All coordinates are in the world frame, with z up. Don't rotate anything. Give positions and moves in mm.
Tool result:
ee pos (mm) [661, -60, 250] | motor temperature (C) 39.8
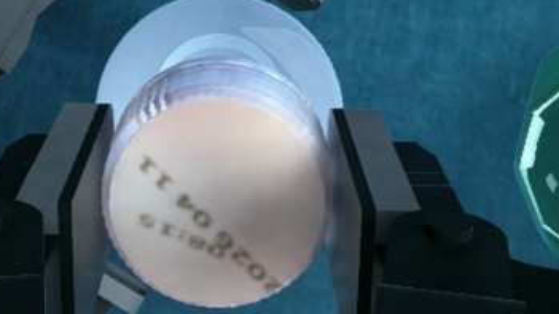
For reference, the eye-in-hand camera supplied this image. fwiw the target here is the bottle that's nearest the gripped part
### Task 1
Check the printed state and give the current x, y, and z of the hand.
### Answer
[661, -60, 250]
